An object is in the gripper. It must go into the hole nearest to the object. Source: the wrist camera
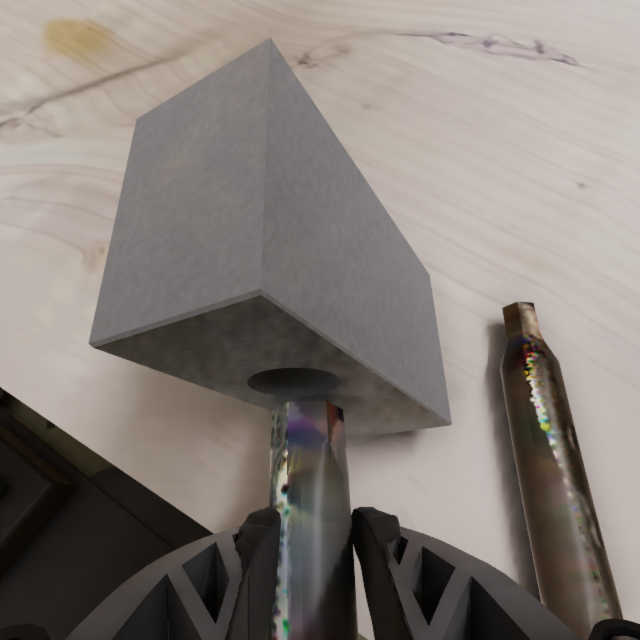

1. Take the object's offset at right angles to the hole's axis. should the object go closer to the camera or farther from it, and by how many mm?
closer to the camera, 15 mm
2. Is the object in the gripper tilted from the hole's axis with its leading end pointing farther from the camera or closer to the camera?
farther
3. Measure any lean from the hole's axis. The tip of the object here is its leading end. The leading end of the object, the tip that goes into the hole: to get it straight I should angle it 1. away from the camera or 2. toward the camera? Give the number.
2
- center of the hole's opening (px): (294, 383)
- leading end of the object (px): (307, 410)
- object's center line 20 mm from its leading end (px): (309, 492)
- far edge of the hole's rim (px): (295, 396)
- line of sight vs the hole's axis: 72°
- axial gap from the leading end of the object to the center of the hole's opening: 3 mm
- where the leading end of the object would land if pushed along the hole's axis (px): (307, 400)
